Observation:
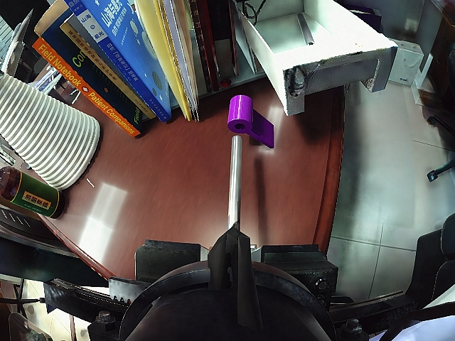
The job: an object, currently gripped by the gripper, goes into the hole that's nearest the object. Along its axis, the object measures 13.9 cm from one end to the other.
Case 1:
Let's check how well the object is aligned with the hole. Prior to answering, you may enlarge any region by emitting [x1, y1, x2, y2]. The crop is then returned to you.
[180, 80, 280, 180]
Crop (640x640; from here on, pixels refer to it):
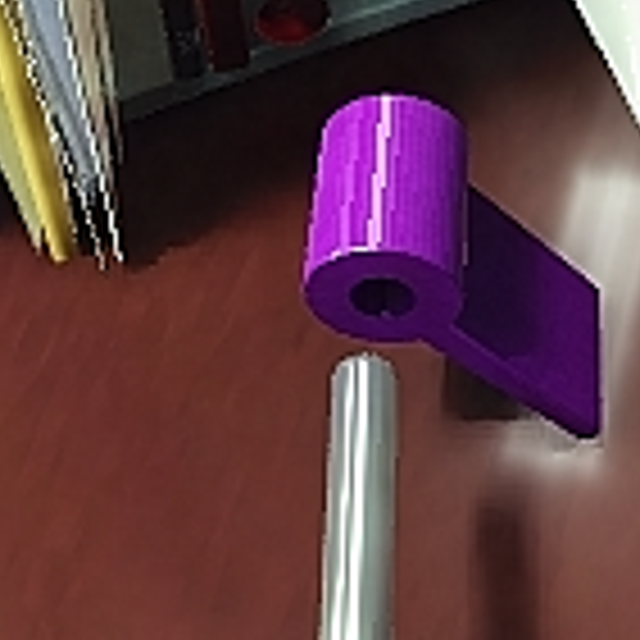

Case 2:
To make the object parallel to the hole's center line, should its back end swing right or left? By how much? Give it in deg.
3° left

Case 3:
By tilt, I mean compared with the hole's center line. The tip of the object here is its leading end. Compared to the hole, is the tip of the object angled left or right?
Left.

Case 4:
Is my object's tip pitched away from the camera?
Yes.

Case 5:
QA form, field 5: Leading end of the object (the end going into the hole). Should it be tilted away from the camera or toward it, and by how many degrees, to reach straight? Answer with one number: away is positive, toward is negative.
-8°
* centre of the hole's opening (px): [383, 298]
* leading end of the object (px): [365, 366]
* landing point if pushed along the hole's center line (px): [371, 297]
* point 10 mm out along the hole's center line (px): [378, 349]
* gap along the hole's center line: 14 mm
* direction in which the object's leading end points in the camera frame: [0.05, -0.85, 0.53]
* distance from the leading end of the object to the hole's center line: 2 mm
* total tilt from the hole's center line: 8°
